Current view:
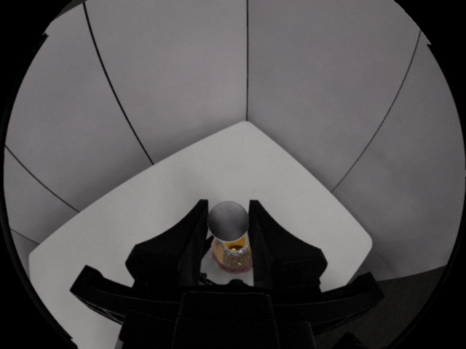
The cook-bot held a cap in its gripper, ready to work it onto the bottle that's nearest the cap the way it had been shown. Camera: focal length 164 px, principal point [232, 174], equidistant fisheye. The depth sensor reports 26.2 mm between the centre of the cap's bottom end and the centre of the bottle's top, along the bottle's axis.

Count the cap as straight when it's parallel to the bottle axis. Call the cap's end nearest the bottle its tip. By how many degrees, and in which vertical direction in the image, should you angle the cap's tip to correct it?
7° down
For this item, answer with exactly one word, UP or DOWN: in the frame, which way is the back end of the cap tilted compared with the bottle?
DOWN
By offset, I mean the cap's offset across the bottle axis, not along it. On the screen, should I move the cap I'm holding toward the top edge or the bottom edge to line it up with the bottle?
bottom
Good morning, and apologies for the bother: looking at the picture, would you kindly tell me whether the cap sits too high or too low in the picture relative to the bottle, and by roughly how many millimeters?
Too high, by 6.0 mm
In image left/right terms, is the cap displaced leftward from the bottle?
Yes
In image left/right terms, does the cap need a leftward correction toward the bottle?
No
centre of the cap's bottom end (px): [228, 223]
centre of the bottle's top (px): [235, 238]
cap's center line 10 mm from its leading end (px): [228, 221]
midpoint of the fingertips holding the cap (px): [228, 210]
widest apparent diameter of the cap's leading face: 38 px
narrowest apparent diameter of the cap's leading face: 37 px
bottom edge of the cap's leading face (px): [228, 242]
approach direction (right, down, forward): [0.04, 0.58, 0.82]
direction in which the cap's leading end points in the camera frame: [0.00, 0.48, 0.88]
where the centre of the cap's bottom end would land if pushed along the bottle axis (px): [230, 232]
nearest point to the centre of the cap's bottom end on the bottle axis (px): [234, 230]
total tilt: 7 deg
